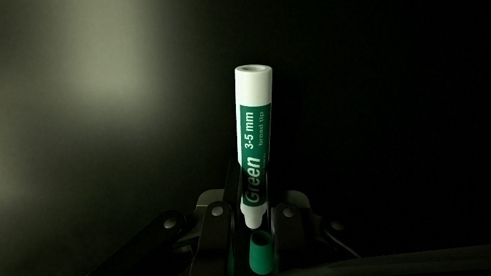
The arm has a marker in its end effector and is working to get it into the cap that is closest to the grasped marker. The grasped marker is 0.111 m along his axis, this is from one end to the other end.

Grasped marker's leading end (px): (253, 229)
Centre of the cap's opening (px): (261, 237)
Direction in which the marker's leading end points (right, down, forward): [0.02, 0.87, 0.49]
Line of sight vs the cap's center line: 48°
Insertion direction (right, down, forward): [0.01, 0.95, 0.30]
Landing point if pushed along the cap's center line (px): (253, 237)
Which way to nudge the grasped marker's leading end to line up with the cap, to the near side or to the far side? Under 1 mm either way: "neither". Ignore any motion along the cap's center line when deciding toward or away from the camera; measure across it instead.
neither
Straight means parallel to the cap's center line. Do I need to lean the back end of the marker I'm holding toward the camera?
No.
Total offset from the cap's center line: 6 mm
